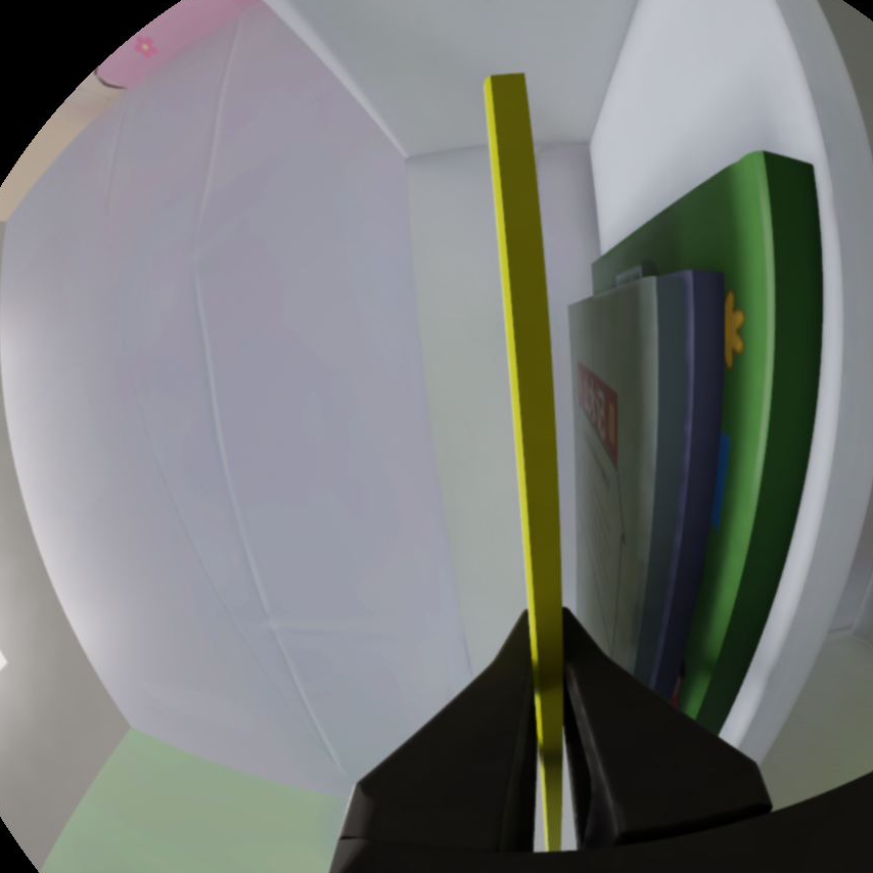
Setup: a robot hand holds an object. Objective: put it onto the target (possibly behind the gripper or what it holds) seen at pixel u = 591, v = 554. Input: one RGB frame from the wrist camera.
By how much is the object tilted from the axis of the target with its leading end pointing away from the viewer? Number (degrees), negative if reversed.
1
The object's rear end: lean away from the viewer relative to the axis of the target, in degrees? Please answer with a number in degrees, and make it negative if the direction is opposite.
-1
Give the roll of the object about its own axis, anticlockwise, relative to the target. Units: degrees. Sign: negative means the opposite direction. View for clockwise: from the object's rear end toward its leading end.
1
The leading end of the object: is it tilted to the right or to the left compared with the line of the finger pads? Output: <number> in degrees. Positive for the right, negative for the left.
90
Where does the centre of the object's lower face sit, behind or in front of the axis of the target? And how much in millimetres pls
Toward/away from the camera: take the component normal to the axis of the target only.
Unclear from this view: probably between 19 mm in front and 4 mm in front. A closer look or another angle would help.
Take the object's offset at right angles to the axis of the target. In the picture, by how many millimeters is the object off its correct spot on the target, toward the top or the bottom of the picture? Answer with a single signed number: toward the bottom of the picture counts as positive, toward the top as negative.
-10 mm
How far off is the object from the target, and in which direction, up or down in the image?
10 mm up
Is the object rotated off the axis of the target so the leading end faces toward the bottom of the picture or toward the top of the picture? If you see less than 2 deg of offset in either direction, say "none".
none
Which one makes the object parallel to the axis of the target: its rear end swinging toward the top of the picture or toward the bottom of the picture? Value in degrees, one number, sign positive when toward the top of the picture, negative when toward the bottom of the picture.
0
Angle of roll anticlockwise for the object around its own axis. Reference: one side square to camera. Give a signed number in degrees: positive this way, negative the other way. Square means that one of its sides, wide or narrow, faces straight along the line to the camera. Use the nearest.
-28
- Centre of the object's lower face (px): (547,529)
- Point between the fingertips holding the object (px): (546,624)
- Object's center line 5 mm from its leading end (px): (533,530)
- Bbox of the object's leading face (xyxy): [524, 72, 560, 857]
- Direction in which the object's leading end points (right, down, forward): [1.00, -0.06, -0.06]
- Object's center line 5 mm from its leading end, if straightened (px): (533,530)
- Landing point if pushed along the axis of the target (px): (593,527)
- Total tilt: 1 deg
